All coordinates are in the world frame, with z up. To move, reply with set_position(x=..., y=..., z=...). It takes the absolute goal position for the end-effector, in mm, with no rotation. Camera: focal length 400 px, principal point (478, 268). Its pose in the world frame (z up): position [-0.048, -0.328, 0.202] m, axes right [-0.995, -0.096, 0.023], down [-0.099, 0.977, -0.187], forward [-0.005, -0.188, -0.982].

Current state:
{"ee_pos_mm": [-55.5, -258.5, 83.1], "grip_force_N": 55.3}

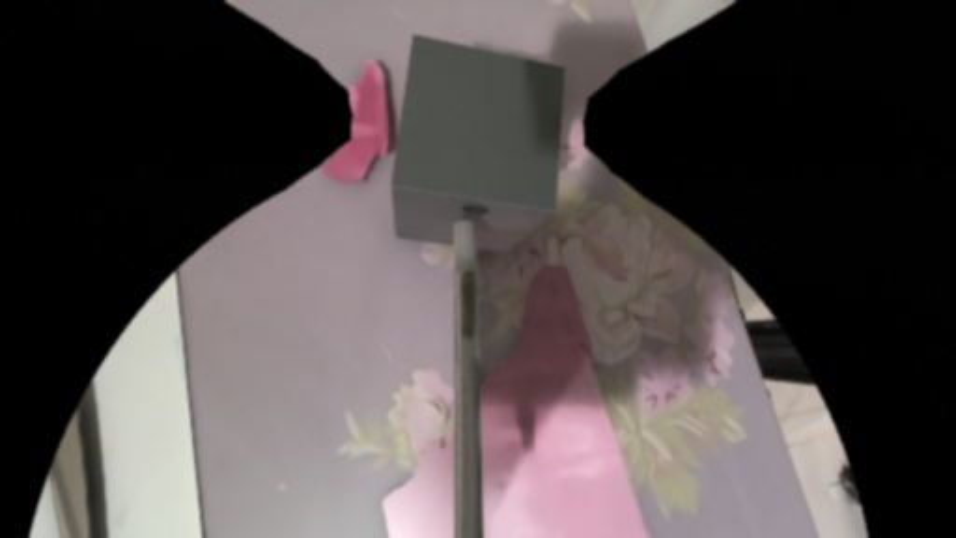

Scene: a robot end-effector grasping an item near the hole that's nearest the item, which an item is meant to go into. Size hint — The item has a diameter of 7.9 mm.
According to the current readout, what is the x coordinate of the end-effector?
-55.5
